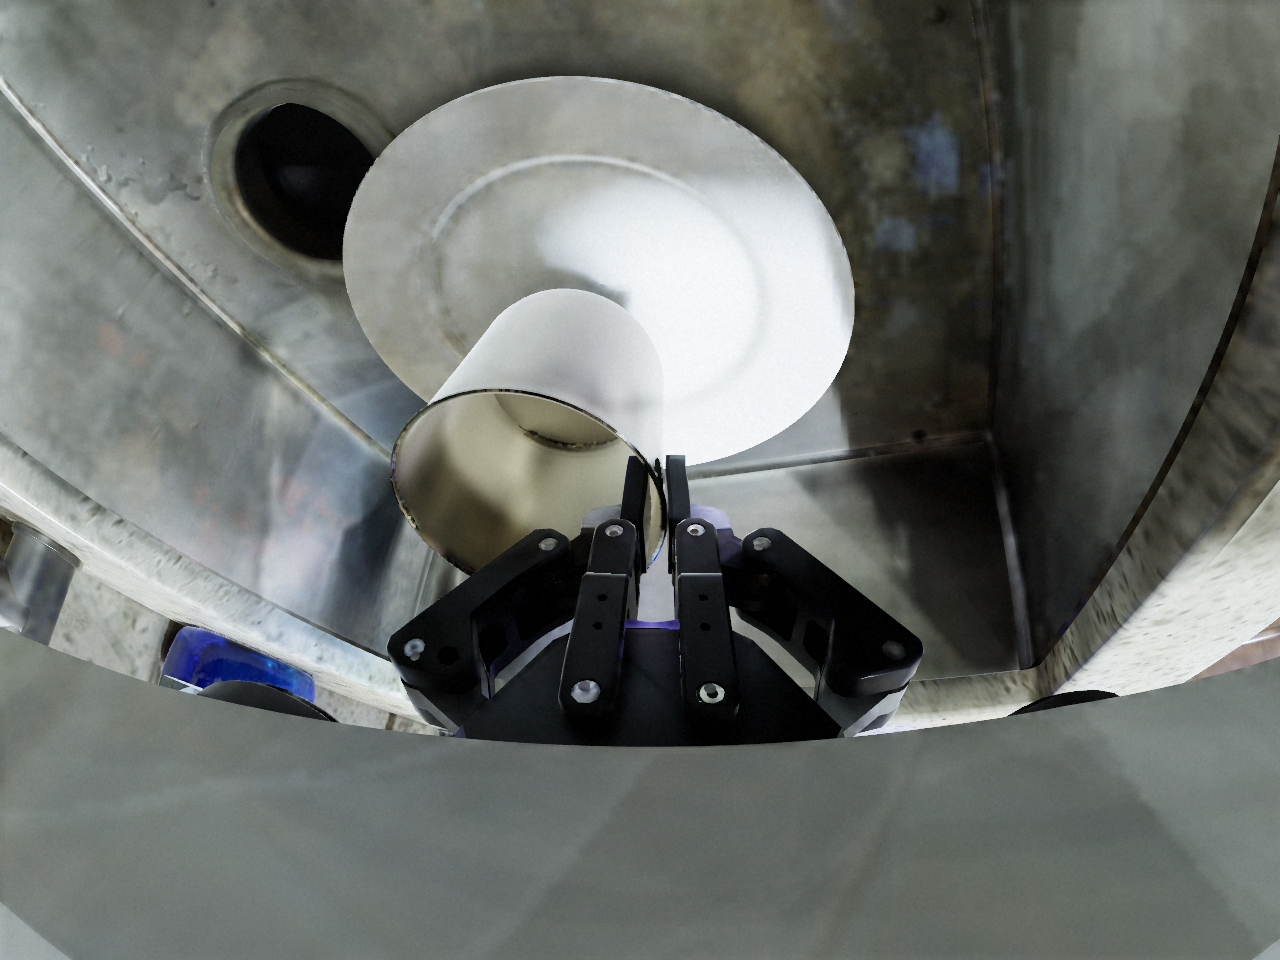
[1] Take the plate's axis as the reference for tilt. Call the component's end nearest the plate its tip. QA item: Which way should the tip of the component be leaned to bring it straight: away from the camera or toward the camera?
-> The tip should be leaned 16° toward the camera.

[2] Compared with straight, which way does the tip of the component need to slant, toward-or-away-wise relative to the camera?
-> Toward the camera

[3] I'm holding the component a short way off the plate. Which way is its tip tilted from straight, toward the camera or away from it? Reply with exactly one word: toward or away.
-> away

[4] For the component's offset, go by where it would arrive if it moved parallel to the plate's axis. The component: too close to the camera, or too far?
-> Too far
